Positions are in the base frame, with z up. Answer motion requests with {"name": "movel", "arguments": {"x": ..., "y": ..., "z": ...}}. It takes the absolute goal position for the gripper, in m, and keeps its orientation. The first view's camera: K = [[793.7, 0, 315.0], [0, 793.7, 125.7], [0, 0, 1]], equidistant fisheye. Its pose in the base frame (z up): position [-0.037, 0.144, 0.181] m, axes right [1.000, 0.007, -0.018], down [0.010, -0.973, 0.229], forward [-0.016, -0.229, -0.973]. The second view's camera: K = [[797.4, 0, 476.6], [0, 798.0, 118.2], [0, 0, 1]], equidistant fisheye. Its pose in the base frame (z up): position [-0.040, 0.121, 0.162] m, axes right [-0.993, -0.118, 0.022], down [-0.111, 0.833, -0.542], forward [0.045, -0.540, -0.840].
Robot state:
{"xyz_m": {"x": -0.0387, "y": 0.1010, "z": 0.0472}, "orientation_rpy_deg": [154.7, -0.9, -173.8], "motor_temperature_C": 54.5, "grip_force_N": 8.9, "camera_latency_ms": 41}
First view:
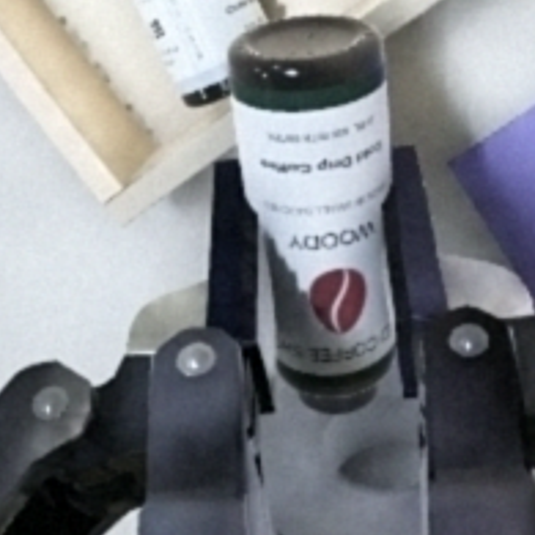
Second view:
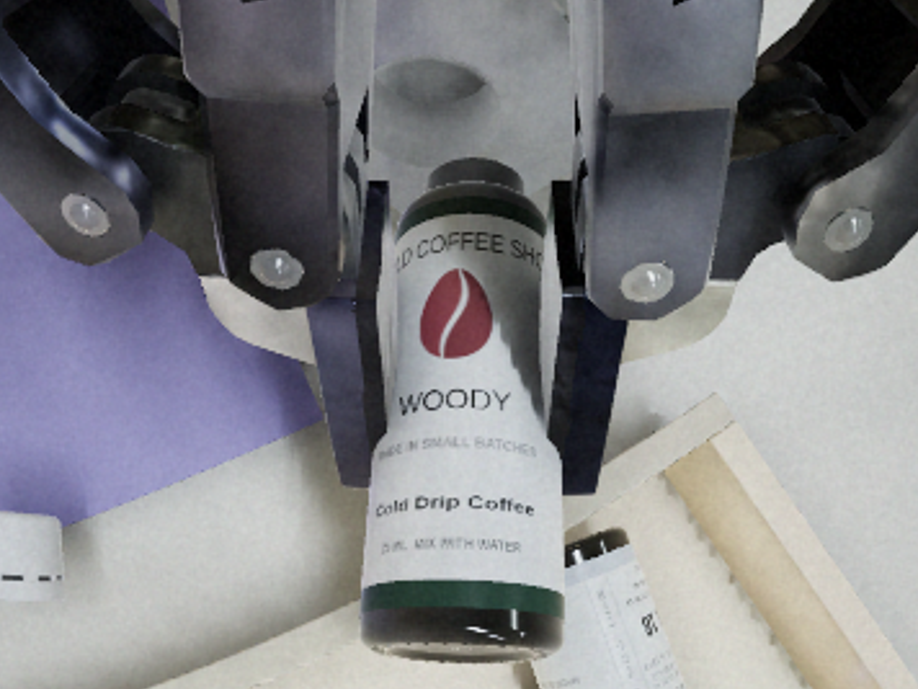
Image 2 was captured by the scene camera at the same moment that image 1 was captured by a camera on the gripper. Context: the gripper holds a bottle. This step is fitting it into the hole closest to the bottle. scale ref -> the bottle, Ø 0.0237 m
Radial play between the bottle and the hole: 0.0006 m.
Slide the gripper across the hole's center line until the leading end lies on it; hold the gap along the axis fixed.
{"name": "movel", "arguments": {"x": -0.0304, "y": 0.1007, "z": 0.0515}}
